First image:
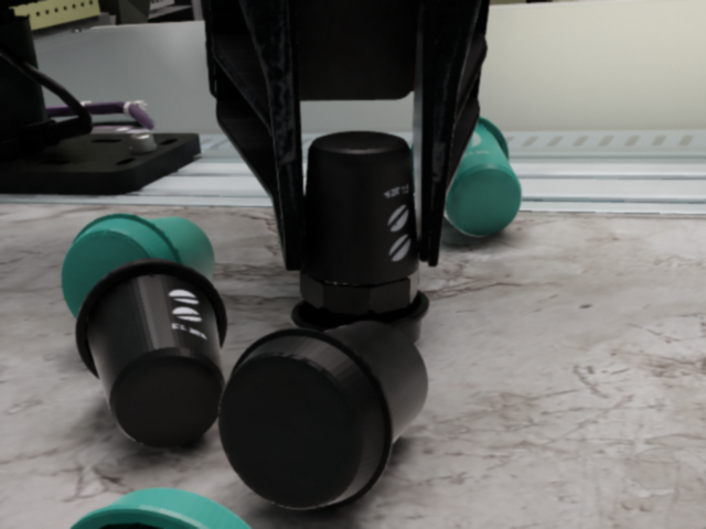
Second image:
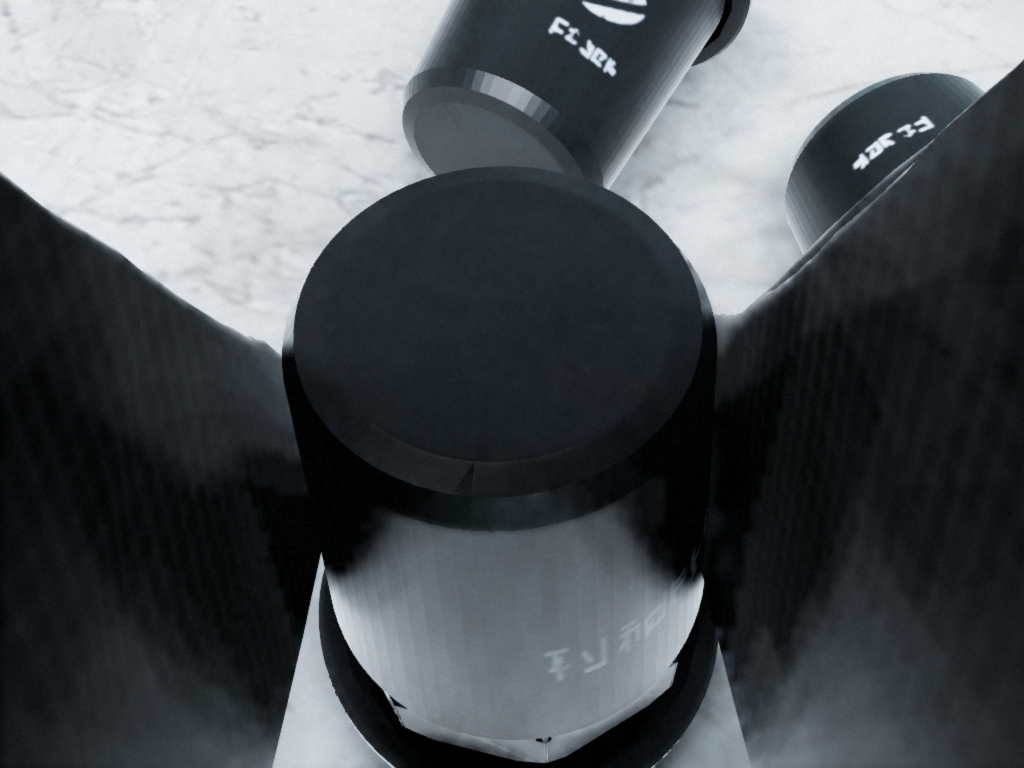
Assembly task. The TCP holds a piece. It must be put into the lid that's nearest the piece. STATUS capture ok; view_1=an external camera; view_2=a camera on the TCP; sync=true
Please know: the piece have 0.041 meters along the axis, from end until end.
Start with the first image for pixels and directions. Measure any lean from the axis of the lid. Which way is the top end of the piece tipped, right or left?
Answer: It's tipped right.
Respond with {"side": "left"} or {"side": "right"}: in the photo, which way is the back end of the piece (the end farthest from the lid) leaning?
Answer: {"side": "right"}
